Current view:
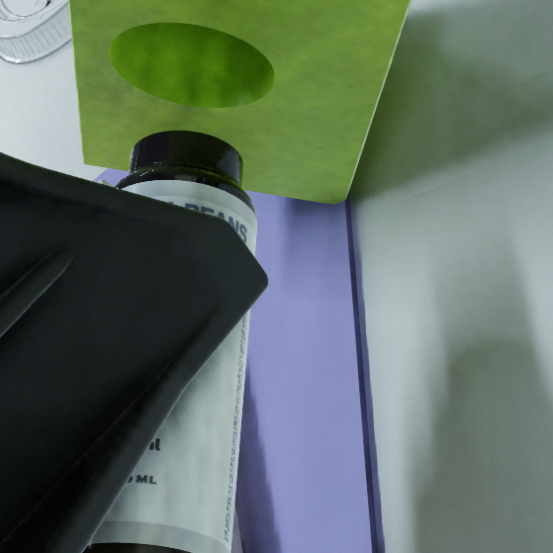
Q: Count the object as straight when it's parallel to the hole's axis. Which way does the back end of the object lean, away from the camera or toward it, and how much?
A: Toward the camera, 7 degrees.
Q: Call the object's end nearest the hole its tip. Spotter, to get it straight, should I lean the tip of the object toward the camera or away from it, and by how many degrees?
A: Toward the camera, 7°
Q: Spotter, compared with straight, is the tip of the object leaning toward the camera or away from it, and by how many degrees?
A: Away from the camera, 7°
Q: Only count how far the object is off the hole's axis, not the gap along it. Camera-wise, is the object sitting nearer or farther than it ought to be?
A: farther
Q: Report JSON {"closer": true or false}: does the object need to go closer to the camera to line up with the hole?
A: {"closer": true}
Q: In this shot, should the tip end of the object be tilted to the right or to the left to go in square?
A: It should be tilted to the right.
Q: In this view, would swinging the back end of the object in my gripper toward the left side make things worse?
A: No
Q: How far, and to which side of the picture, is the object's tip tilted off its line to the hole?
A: 3° to the left
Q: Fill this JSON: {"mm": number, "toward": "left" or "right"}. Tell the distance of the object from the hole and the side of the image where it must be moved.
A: {"mm": 2.0, "toward": "left"}
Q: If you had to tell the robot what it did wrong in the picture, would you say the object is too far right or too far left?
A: I'd say it's too far right.
